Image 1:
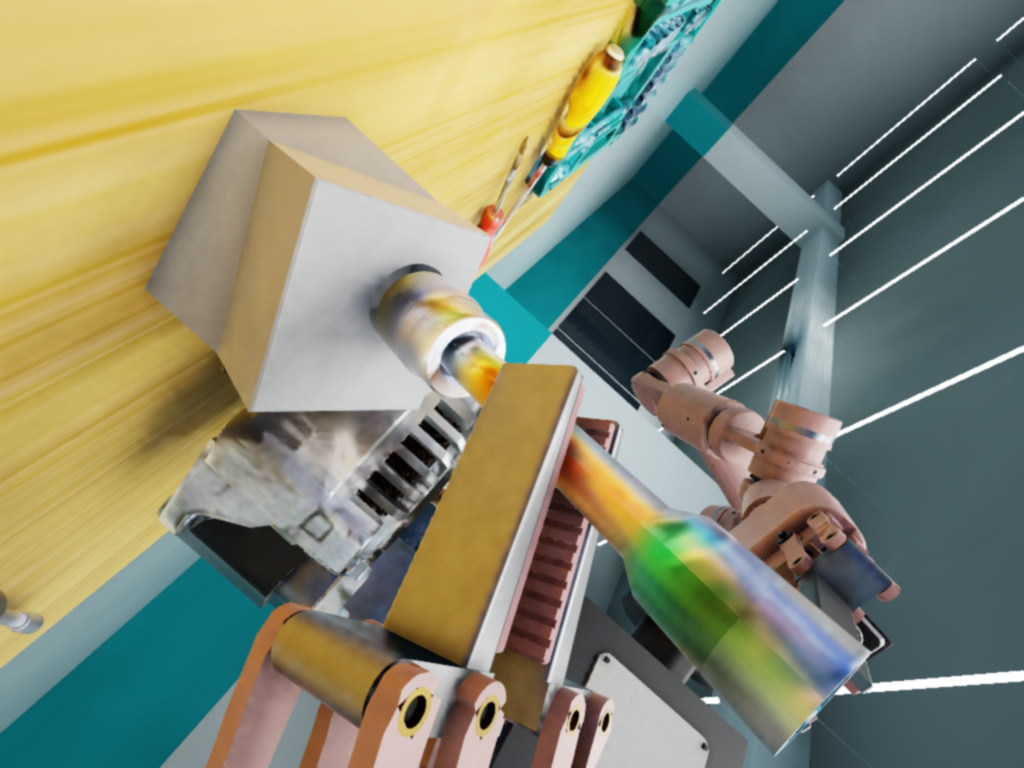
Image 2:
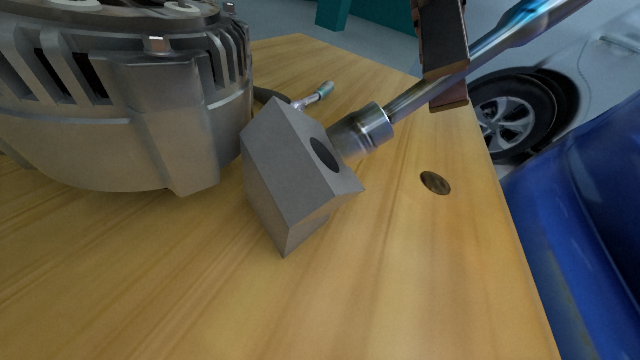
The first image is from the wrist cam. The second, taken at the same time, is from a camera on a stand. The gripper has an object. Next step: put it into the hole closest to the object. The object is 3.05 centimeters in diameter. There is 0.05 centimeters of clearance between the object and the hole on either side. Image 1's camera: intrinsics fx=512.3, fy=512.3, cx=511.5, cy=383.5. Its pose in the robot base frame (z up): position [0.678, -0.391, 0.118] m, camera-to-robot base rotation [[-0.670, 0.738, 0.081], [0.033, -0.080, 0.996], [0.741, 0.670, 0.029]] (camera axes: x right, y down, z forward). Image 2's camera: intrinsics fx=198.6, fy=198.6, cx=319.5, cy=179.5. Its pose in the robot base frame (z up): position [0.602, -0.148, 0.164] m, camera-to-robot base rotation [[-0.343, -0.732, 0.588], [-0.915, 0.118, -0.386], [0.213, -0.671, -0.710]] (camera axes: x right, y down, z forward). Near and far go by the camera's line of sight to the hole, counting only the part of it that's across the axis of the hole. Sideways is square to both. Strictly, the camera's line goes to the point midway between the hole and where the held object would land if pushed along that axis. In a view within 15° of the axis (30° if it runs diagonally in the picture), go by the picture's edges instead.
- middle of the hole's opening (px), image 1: (410, 305)
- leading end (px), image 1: (418, 313)
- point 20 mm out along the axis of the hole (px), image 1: (440, 332)
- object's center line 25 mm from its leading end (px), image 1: (451, 343)
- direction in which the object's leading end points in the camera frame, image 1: [-0.53, -0.47, 0.71]
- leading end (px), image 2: (336, 148)
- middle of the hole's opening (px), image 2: (325, 154)
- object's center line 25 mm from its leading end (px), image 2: (368, 128)
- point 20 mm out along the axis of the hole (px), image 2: (347, 136)
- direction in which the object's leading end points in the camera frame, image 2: [-0.83, 0.49, 0.25]
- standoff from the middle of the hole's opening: 8.9 mm
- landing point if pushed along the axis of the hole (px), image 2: (327, 156)
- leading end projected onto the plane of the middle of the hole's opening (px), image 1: (405, 302)
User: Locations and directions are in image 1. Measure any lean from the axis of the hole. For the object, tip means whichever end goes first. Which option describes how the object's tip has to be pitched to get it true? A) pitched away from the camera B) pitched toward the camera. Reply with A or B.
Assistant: B
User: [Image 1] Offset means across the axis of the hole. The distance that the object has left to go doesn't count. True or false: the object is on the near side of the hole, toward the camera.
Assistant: True
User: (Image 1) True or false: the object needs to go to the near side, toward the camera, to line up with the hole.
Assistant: False
